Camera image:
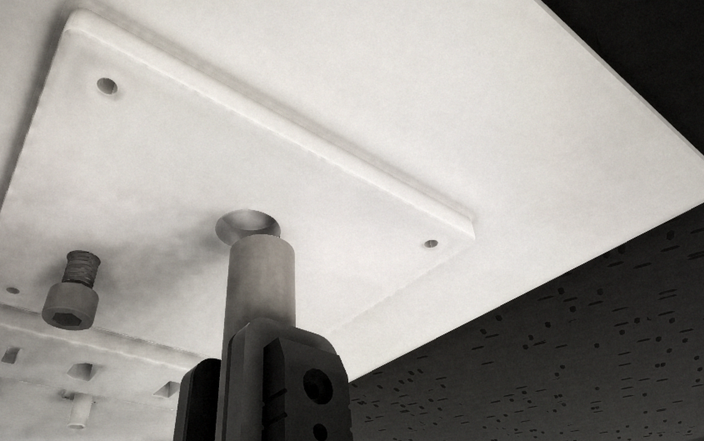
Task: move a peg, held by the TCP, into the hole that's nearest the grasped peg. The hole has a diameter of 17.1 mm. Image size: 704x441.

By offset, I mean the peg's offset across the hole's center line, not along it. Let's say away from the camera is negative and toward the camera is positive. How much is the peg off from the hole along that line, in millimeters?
+5.1 mm
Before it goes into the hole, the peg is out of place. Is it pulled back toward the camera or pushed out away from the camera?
Pulled back
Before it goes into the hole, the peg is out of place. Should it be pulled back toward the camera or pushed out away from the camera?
Pushed out
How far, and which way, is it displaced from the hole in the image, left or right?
4.0 mm right
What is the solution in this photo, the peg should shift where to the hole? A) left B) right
A
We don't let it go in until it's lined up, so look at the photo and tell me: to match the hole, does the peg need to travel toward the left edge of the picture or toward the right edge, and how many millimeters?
Toward the left edge, 4.0 mm
